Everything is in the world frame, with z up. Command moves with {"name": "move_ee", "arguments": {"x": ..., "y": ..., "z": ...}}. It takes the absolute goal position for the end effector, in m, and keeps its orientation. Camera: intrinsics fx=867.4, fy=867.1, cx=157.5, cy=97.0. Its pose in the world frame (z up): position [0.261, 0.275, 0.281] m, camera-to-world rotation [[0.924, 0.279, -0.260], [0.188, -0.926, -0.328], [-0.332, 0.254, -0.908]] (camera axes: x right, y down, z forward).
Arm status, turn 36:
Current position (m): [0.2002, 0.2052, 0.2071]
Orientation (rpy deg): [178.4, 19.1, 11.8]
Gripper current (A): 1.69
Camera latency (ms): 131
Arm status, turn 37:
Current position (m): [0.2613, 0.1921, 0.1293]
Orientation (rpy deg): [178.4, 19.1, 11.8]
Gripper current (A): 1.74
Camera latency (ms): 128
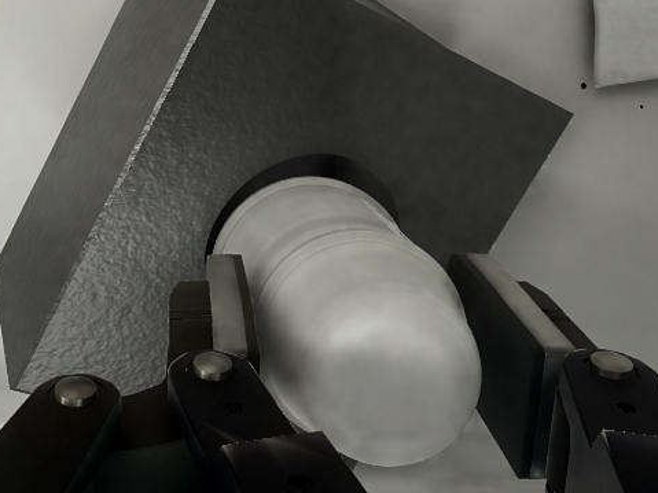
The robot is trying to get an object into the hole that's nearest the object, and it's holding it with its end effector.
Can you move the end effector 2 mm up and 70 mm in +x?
{"name": "move_ee", "arguments": {"x": 0.3313, "y": 0.1921, "z": 0.1313}}

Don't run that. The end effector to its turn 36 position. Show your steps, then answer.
Now at [0.2613, 0.1921, 0.1293]
Move by [-0.0611, 0.0131, 0.0778]
x: 0.2613 - 0.0611 = 0.2002
y: 0.1921 + 0.0131 = 0.2052
z: 0.1293 + 0.0778 = 0.2071
=> {"name": "move_ee", "arguments": {"x": 0.2002, "y": 0.2052, "z": 0.2071}}
